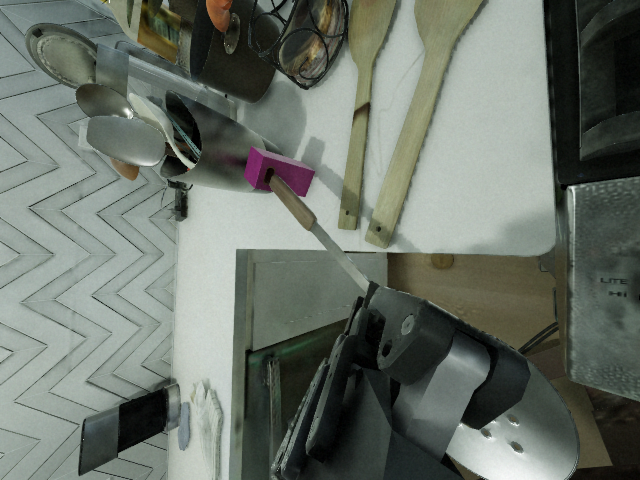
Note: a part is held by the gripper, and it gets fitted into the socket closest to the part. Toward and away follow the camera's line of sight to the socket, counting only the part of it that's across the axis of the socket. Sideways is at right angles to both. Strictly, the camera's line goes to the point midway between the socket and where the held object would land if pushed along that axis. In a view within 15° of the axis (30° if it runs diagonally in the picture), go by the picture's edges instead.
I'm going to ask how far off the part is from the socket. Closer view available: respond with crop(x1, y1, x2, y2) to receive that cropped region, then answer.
crop(230, 150, 330, 250)
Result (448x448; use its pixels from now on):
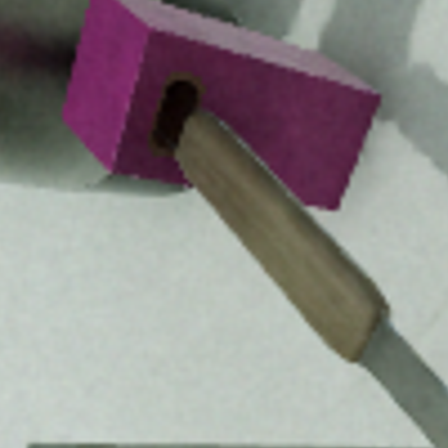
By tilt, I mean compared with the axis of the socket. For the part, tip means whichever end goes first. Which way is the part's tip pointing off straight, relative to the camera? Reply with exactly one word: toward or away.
toward
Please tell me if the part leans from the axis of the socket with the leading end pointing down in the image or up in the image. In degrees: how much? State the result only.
Up, 3°
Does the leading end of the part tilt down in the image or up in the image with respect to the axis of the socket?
Up
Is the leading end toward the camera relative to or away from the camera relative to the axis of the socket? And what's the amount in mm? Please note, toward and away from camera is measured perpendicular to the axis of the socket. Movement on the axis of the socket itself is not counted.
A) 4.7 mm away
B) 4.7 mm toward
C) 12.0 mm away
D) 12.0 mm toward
A
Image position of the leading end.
[190, 133]
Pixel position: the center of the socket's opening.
[175, 116]
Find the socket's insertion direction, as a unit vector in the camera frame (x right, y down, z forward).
[-0.56, -0.57, 0.60]
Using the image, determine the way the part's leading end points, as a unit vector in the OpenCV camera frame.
[-0.56, -0.64, 0.53]
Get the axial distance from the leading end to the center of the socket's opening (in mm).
3.8 mm
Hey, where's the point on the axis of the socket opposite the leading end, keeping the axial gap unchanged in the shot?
[181, 121]
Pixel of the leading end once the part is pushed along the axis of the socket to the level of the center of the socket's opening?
[185, 128]
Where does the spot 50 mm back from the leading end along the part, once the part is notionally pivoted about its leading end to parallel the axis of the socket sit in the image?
[275, 212]
